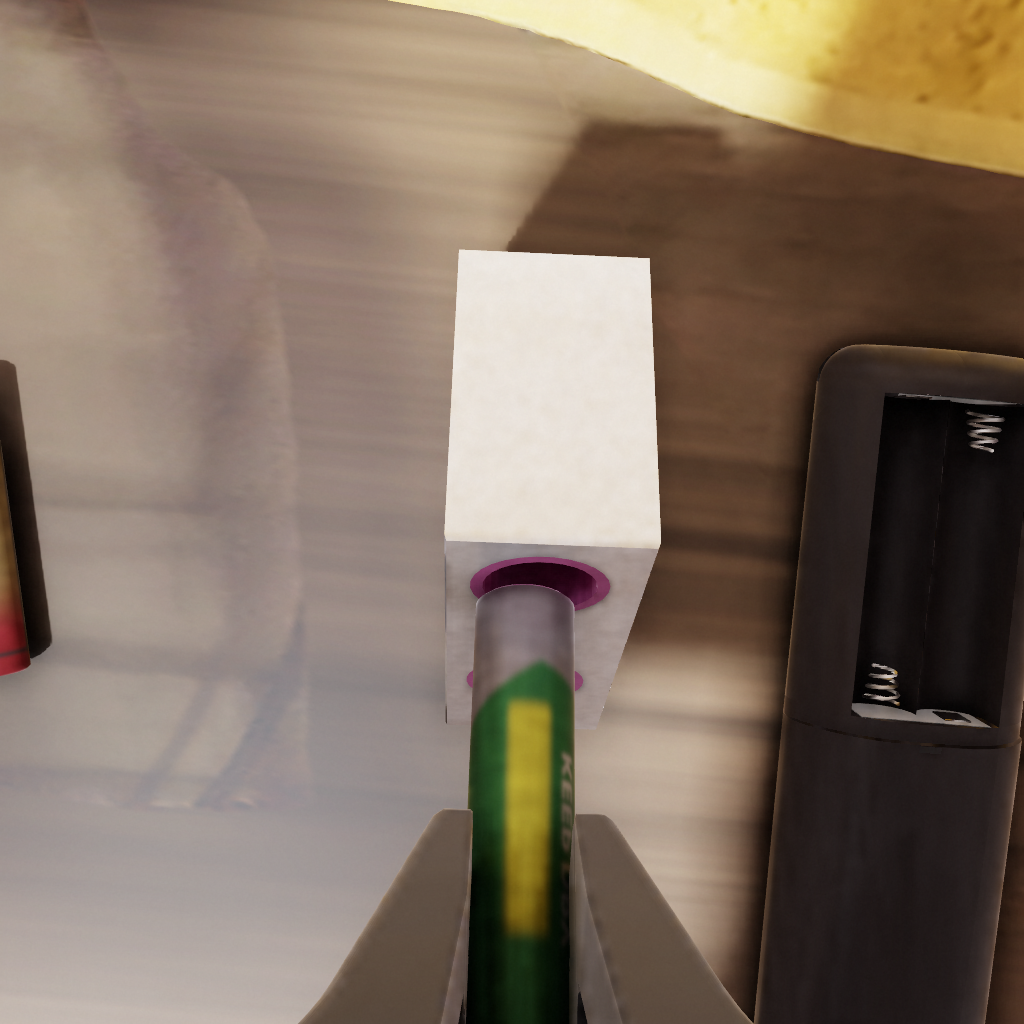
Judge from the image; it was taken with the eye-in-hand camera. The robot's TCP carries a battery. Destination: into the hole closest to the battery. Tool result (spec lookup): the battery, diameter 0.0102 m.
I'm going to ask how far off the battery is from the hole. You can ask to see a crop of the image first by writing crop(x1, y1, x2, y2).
crop(240, 480, 770, 1010)
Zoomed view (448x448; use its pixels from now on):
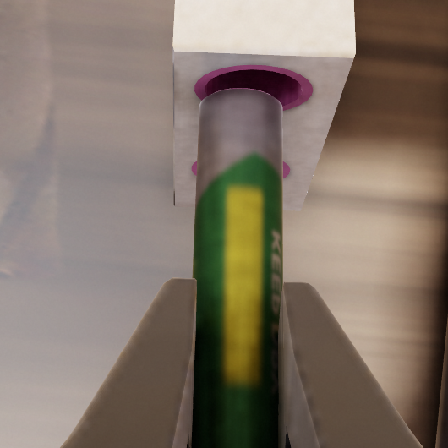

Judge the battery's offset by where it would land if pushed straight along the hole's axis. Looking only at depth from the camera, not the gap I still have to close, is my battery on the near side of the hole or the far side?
It's on the far side.
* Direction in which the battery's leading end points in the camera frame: [0.02, -0.87, 0.50]
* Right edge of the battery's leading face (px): [282, 104]
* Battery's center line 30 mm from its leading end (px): [236, 351]
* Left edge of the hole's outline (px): [204, 89]
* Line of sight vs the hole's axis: 66°
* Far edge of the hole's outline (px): [253, 109]
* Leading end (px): [241, 103]
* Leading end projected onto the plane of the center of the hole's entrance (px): [241, 97]
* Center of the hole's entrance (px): [253, 90]

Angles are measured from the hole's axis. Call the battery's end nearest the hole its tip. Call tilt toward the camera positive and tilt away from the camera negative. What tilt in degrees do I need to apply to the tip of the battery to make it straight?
+2°
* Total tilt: 2°
